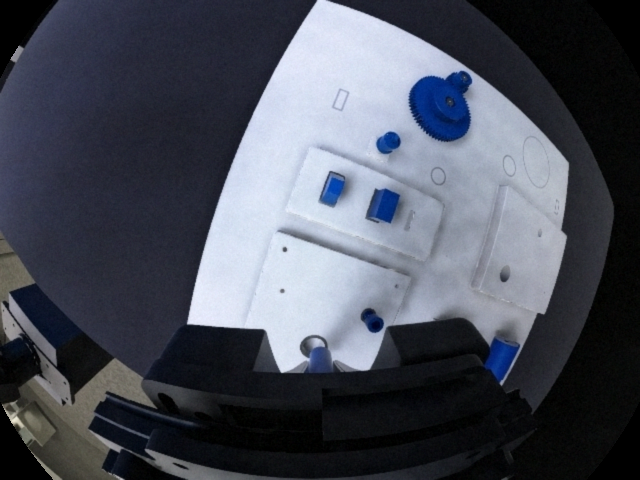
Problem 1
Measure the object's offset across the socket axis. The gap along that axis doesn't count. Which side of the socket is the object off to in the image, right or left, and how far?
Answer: Right, 3.5 mm
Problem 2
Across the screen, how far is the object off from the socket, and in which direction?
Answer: 3.5 mm to the right
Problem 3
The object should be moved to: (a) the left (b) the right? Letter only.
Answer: a
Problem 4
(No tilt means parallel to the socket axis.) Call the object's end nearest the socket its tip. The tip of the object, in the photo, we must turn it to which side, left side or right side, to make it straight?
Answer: left
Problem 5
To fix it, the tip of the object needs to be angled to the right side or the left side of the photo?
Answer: It needs to be angled to the left side.
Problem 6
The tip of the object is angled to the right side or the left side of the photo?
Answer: It is angled to the right side.
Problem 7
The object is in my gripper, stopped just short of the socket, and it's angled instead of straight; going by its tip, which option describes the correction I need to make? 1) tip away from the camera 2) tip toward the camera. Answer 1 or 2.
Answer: 2
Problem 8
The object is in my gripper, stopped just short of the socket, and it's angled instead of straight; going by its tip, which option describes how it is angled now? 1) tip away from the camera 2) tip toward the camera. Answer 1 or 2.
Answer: 1
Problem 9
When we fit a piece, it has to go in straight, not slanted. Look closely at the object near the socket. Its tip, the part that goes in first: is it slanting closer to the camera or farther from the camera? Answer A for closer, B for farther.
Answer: B
